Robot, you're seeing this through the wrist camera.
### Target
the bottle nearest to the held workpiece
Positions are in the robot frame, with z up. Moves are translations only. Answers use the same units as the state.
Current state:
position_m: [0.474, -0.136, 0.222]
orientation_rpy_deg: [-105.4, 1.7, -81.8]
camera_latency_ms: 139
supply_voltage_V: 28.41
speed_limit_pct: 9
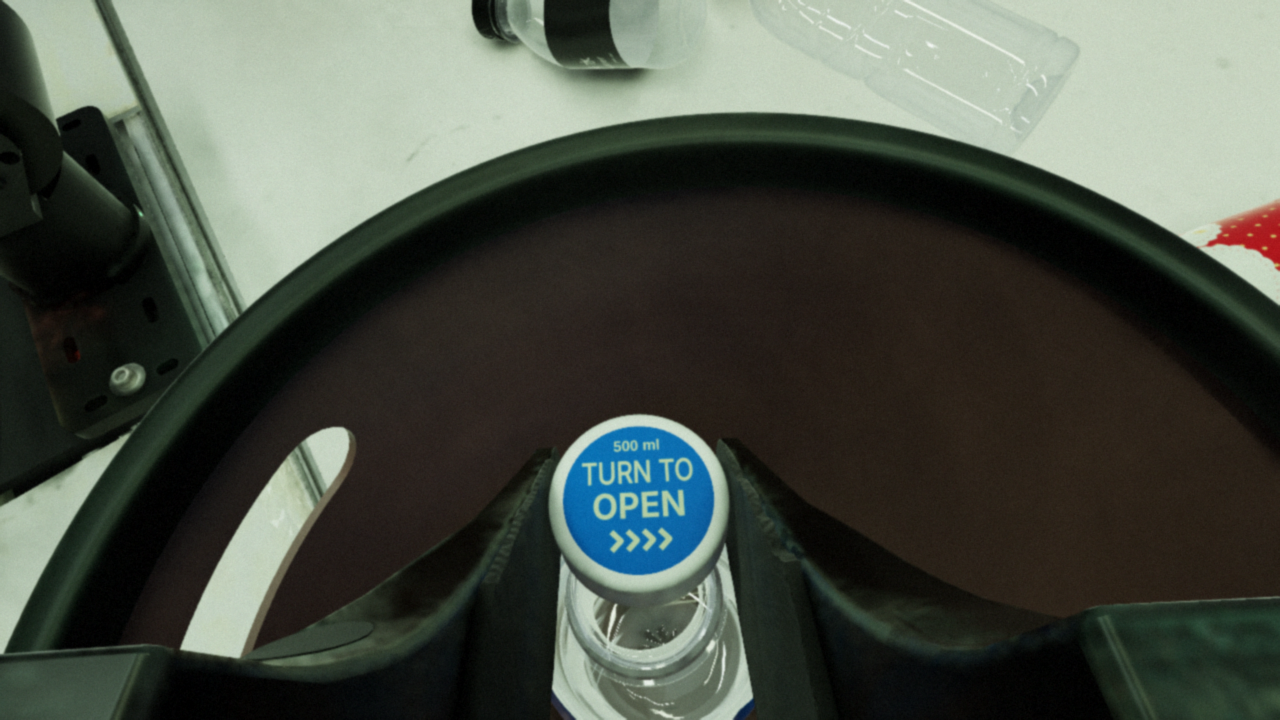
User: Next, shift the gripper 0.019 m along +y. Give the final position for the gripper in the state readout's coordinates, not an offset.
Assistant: [0.474, -0.117, 0.222]
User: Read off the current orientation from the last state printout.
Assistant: [-105.4, 1.7, -81.8]
